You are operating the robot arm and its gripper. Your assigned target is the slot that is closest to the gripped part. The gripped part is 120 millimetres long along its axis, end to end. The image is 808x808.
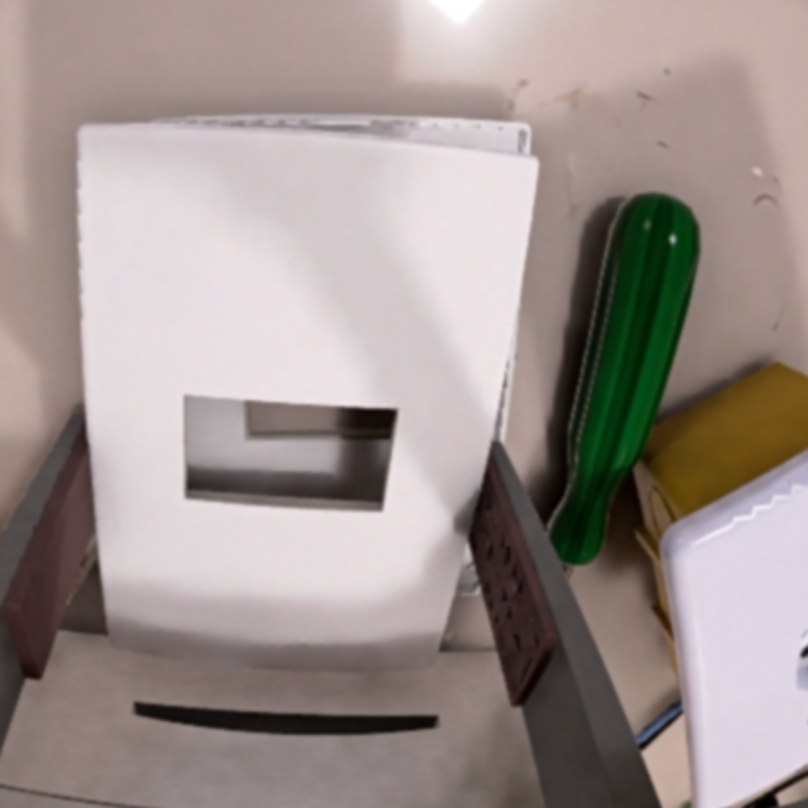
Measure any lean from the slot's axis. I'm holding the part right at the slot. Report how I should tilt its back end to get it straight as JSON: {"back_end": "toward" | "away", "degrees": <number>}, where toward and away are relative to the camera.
{"back_end": "away", "degrees": 3}

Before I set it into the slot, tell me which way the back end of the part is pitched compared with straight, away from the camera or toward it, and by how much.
Toward the camera by 3°

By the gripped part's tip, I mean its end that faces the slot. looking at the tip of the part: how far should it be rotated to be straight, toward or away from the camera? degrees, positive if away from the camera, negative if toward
-3°

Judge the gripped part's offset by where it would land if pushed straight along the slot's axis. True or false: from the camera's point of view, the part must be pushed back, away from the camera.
False

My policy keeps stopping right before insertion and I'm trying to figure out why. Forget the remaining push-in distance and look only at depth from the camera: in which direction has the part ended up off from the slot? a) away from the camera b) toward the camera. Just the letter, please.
a

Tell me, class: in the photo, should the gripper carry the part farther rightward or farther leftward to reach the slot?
It should carry it farther rightward.

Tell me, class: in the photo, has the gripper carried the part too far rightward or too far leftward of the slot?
It has carried it too far leftward.
